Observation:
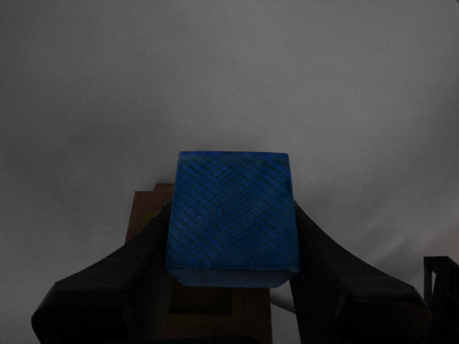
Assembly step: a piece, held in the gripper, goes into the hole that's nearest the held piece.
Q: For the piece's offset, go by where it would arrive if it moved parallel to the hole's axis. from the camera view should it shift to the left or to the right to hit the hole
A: to the left
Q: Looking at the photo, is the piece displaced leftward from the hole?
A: No
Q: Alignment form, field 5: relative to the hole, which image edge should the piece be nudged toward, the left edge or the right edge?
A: Left edge
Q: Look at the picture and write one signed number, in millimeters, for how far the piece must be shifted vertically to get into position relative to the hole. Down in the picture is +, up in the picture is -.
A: +10 mm
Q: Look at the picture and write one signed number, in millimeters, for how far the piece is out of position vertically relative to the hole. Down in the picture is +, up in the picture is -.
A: -10 mm
